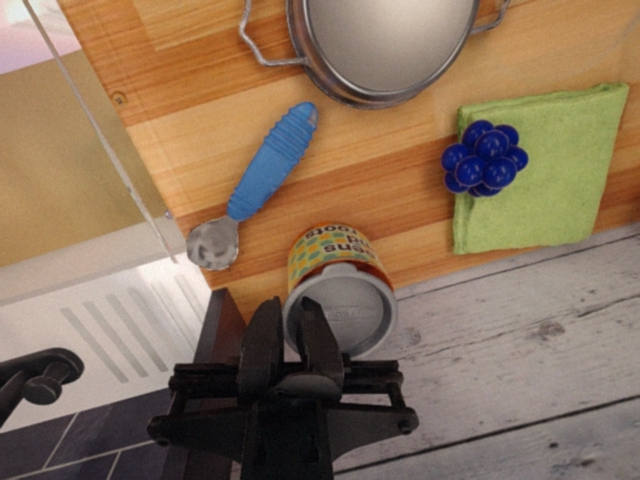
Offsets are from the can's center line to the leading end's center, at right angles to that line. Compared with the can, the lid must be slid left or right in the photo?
Right
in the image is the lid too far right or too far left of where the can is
too far left
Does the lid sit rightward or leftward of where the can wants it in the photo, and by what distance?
Leftward, 4 mm
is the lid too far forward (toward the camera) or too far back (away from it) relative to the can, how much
too far forward, 1 mm
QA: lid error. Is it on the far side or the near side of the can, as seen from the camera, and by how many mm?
Near side, 1 mm
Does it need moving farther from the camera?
Yes.
